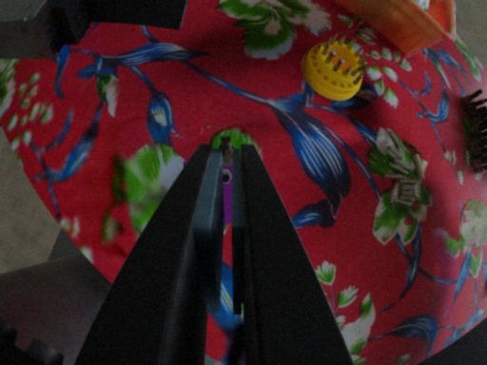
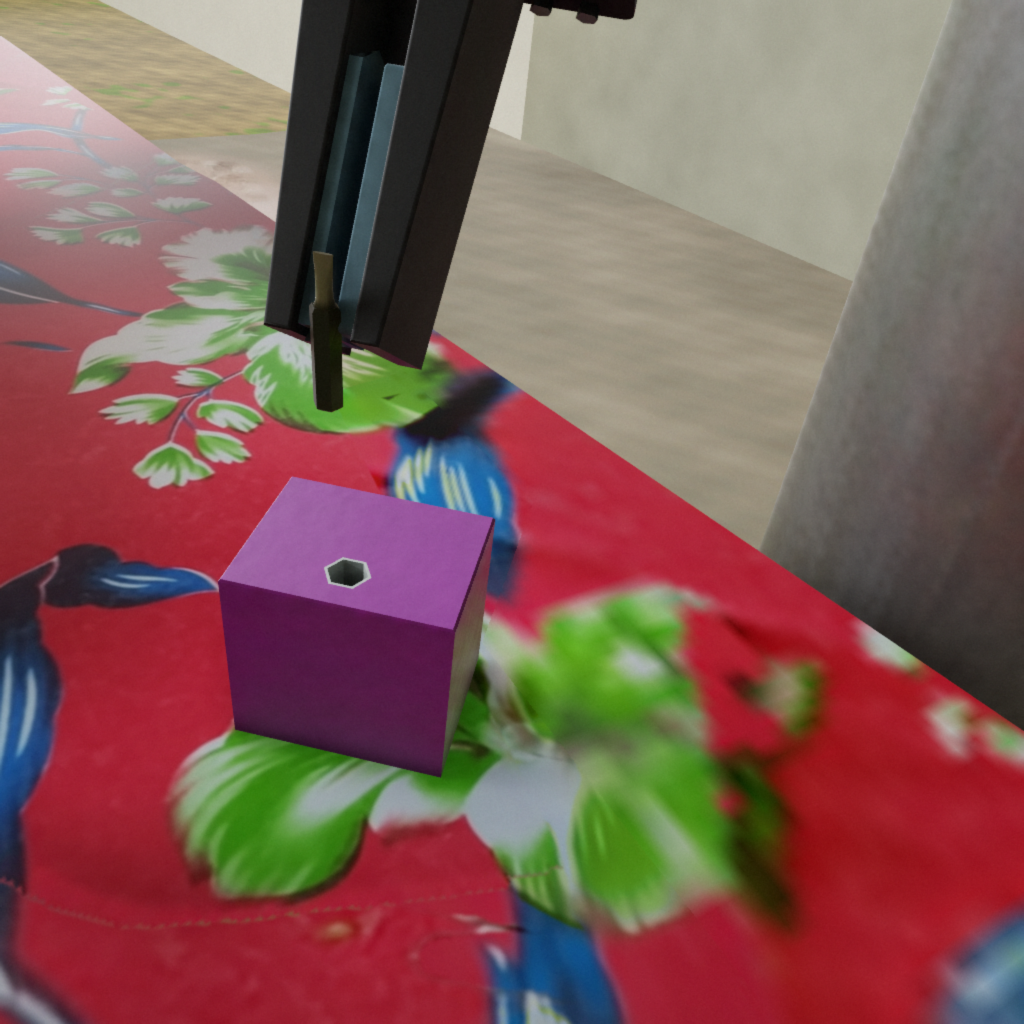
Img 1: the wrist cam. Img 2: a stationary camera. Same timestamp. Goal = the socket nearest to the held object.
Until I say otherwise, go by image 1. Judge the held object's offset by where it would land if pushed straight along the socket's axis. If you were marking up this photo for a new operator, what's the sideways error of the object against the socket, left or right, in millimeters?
Right, 2.7 mm
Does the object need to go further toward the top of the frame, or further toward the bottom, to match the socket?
Further toward the bottom
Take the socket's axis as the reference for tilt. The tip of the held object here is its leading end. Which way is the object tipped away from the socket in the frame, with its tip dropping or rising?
dropping
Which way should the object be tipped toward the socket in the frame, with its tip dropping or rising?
rising
